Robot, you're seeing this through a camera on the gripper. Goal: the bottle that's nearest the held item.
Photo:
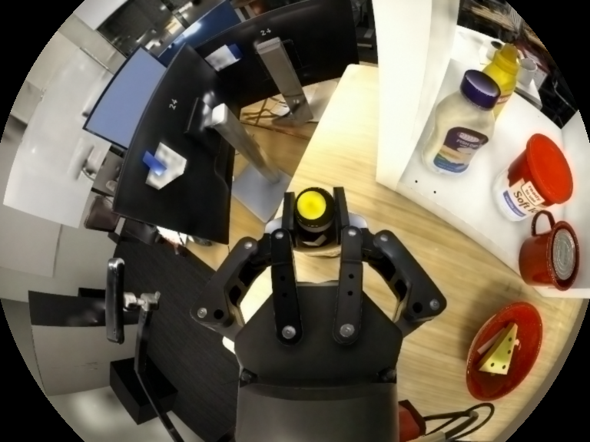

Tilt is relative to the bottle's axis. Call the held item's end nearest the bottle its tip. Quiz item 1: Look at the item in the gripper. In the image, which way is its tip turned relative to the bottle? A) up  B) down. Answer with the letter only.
A

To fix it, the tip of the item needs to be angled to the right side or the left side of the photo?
It needs to be angled to the right side.

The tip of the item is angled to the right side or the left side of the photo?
It is angled to the left side.

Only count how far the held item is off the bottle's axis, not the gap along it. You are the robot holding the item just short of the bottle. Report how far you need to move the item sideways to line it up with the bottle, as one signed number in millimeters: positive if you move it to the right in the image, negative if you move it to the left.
-8.3 mm

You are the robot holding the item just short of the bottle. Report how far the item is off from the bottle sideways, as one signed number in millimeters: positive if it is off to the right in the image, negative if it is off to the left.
+8.3 mm

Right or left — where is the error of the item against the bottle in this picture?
Right

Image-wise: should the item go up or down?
Down

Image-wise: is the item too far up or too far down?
Too far up

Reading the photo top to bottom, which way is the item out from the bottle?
Toward the top
